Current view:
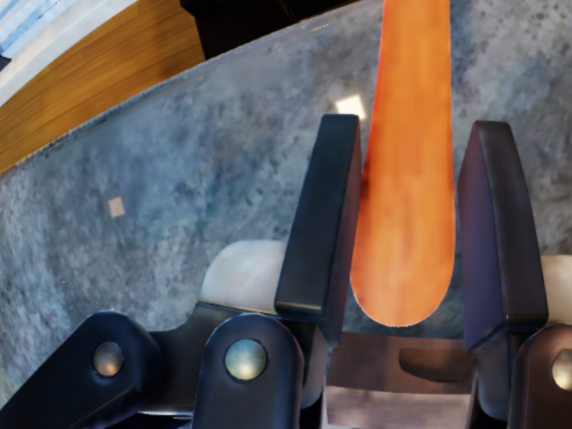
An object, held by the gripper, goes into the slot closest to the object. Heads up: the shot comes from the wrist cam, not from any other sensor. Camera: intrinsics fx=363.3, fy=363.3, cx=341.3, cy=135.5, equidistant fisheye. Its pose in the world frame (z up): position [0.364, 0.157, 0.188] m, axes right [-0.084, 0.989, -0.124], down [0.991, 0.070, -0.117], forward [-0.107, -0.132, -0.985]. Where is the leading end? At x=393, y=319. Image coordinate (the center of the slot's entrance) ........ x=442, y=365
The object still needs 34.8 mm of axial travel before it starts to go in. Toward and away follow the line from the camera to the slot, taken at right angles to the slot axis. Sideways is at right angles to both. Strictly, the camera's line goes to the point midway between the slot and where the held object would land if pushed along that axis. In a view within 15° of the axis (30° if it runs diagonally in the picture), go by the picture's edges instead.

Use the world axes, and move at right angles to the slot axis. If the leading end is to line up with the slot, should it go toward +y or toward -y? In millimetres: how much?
+y, 19.8 mm

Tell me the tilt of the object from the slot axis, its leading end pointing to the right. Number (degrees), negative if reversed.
3

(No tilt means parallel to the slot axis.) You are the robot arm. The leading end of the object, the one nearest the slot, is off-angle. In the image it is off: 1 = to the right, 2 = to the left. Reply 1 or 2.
1

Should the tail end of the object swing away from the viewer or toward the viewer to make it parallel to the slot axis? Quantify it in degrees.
Toward, 13 degrees

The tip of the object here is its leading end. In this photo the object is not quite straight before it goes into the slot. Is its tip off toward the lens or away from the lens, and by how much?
Toward the lens, 13°

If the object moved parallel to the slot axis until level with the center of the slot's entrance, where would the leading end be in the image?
x=382, y=378

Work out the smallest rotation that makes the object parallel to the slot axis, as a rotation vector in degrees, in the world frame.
[0, 14, 0]

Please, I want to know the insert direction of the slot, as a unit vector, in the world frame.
[0.85, 0.00, -0.53]

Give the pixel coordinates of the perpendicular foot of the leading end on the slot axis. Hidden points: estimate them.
x=467, y=304

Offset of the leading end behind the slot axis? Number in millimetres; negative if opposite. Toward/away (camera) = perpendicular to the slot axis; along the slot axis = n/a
-10.9

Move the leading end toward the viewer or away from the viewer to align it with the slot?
Away

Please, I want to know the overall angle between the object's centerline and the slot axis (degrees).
14 degrees
